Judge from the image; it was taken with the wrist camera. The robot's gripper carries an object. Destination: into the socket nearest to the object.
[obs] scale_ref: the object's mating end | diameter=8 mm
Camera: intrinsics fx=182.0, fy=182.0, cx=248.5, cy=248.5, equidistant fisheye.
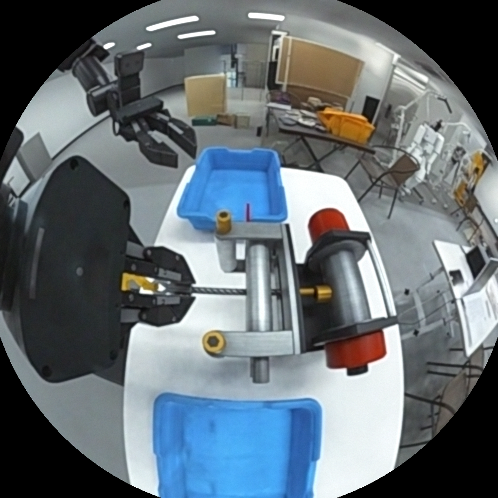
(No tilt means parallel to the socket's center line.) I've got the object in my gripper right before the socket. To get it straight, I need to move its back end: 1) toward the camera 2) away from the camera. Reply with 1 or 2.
2
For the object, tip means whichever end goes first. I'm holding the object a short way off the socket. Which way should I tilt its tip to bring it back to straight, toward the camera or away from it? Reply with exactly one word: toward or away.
toward
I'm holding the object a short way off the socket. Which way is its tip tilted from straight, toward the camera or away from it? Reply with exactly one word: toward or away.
away
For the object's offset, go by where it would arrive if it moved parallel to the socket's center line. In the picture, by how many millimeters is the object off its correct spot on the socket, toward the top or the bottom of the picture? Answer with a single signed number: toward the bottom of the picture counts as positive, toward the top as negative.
-3.7 mm
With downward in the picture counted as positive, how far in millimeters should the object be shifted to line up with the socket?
+3.7 mm
